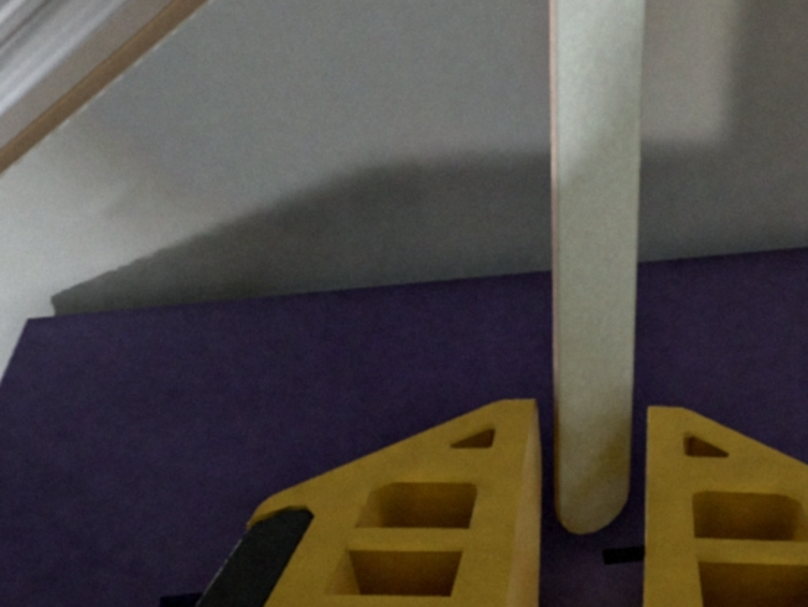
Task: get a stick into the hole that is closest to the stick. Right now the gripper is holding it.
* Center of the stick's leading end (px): [592, 529]
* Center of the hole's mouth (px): [647, 552]
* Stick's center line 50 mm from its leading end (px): [596, 158]
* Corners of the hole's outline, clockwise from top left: [601, 549], [689, 540], [693, 555], [604, 564]
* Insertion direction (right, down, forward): [0.04, 0.78, 0.62]
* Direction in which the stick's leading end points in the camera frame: [0.02, 0.86, 0.51]
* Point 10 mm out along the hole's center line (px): [649, 498]
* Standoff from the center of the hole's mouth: 3.9 mm
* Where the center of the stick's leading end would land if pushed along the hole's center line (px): [592, 549]
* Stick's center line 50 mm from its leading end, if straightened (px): [589, 188]
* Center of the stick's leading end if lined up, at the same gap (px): [648, 532]
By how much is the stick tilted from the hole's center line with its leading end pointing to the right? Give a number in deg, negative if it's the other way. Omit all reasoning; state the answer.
-1
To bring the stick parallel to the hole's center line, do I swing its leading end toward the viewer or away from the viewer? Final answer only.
Away
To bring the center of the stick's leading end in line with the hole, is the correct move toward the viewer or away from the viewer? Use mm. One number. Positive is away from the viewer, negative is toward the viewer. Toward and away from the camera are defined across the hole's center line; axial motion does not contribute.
-0.2
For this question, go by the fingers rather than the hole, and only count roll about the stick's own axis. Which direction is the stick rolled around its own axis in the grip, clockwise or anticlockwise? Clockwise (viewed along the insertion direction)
Anticlockwise
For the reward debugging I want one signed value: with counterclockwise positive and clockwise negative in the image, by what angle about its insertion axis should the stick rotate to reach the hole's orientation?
-22°
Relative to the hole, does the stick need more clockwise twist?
Yes.
